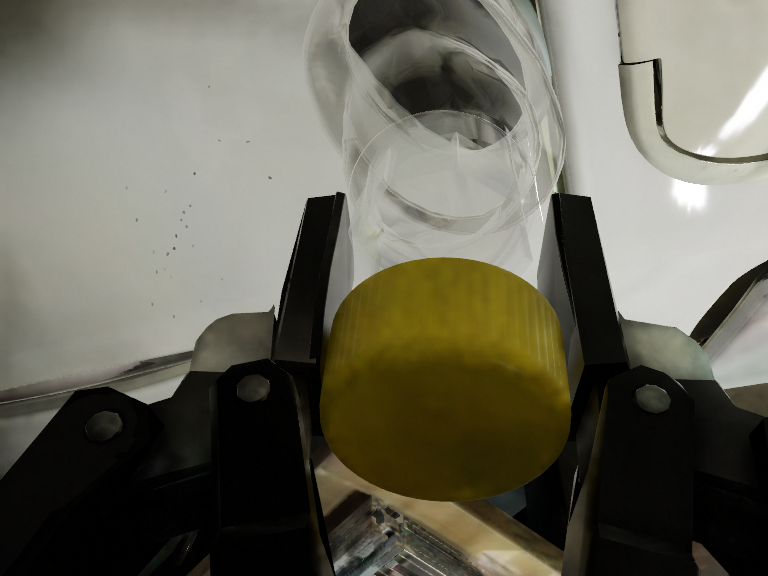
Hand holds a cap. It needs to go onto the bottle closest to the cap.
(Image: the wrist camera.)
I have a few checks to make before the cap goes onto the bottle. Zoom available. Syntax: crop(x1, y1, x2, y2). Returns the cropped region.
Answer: crop(250, 80, 700, 530)
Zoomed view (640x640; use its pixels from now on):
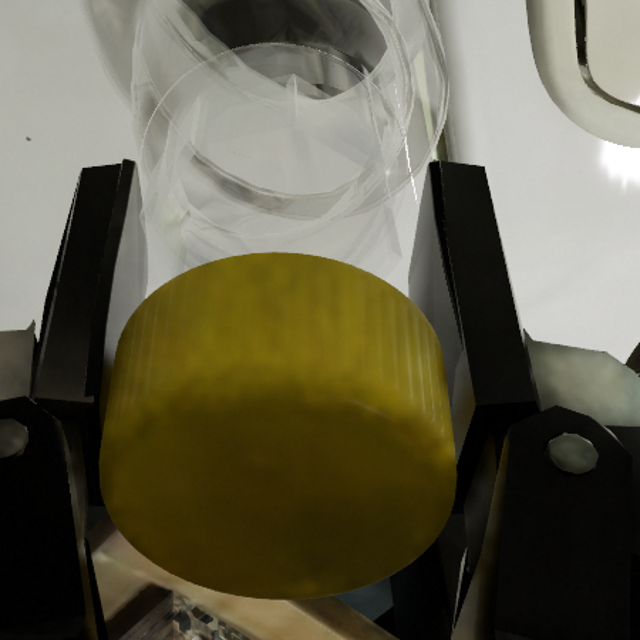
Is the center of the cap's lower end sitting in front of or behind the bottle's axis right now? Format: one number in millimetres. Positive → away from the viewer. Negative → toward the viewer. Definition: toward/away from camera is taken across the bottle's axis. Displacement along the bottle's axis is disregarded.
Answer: +11.1
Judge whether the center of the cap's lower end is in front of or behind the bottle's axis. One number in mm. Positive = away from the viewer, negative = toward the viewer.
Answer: +11.1
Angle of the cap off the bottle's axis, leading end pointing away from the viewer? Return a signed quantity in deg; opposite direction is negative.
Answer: -13
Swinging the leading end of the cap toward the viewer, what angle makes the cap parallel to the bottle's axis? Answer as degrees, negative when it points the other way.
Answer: -13
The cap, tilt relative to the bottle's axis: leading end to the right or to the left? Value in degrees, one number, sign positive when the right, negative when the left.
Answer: 0
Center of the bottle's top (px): [270, 238]
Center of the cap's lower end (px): [277, 377]
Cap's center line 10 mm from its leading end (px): [276, 449]
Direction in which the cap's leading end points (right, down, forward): [0.07, -0.66, 0.75]
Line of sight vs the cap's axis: 45°
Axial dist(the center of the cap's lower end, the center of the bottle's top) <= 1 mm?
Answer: No
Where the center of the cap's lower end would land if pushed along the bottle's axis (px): [277, 324]
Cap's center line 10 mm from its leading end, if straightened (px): [277, 433]
